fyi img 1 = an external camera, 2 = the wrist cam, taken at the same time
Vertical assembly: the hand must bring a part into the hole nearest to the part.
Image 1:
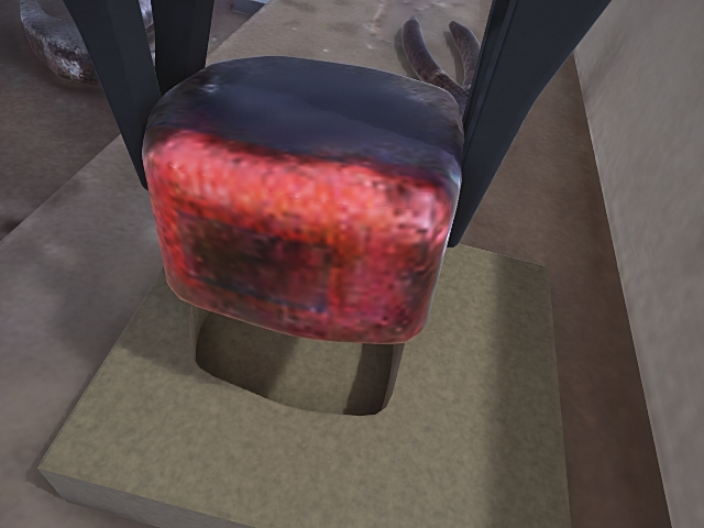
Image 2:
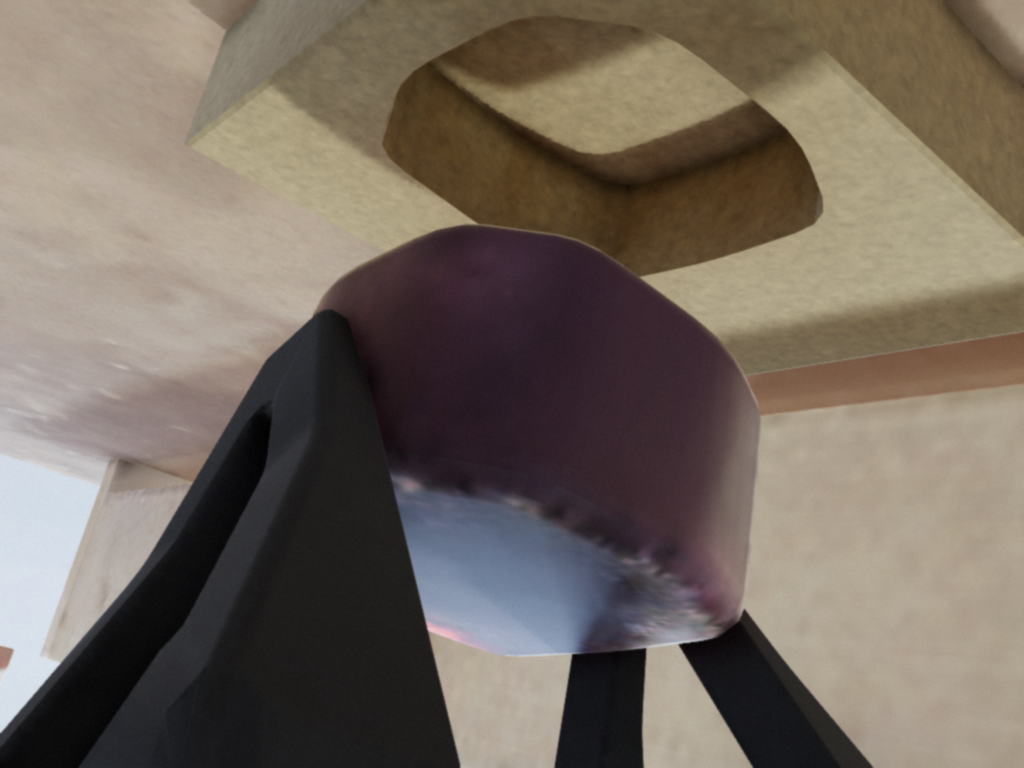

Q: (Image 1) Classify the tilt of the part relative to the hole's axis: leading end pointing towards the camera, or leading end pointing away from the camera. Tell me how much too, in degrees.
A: 8.9 degrees towards

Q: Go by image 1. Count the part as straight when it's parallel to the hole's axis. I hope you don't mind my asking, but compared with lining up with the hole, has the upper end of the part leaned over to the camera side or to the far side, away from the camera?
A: Far side

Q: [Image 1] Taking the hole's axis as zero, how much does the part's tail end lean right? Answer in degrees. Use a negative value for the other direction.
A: -4.7

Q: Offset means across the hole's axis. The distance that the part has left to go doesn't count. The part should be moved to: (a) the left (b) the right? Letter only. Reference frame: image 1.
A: b

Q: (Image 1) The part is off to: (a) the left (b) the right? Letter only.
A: a

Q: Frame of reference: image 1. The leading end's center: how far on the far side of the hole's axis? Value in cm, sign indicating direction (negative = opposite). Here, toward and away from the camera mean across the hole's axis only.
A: -0.5
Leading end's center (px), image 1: (312, 249)
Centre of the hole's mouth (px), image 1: (306, 310)
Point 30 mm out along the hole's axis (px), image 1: (317, 241)
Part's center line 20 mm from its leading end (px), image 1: (315, 177)
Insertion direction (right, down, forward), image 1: [-0.16, 0.65, 0.74]
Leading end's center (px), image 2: (528, 367)
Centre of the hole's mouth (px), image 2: (592, 176)
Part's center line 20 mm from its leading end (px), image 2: (501, 485)
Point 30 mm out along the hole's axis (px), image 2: (555, 348)
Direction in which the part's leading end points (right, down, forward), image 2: [0.20, -0.85, 0.48]
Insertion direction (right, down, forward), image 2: [0.21, -0.92, 0.32]
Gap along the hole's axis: 3.2 cm
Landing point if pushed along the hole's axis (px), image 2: (569, 185)
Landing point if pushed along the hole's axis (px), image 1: (301, 324)
